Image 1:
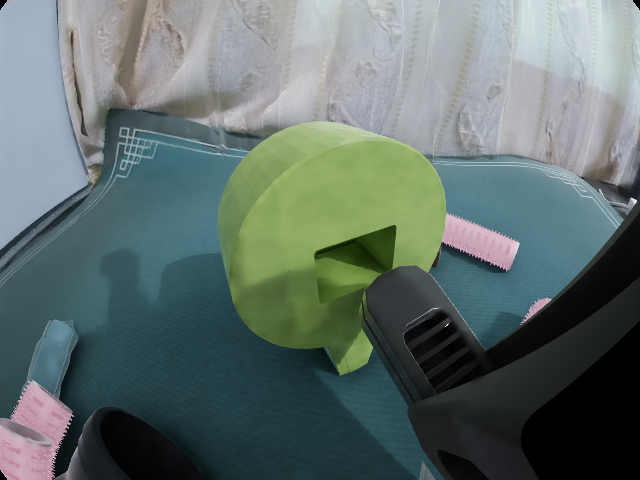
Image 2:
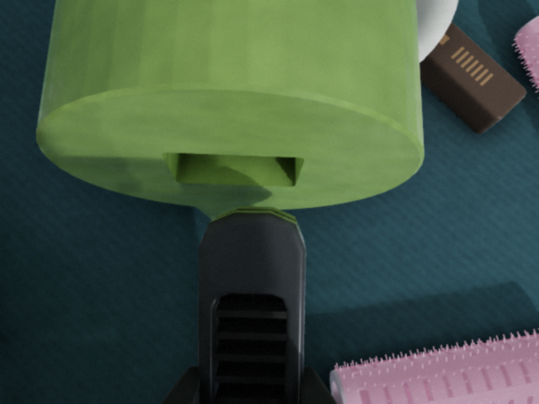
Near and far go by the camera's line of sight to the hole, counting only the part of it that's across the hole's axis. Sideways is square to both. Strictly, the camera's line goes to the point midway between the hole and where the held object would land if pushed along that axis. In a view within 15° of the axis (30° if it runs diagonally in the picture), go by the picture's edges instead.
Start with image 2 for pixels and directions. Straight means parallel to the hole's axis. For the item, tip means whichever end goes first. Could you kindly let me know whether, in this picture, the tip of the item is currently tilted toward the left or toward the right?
The tip is tilted toward the left.
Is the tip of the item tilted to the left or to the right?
The tip is tilted to the left.
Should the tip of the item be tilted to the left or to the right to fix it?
The tip should be tilted to the right.
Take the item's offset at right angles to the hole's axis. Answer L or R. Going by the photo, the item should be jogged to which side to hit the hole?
L
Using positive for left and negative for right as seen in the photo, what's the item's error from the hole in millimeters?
-4.4 mm
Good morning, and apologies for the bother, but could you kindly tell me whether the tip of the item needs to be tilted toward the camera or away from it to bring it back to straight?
Away
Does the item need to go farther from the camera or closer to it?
Closer to the camera, by 3.3 mm.
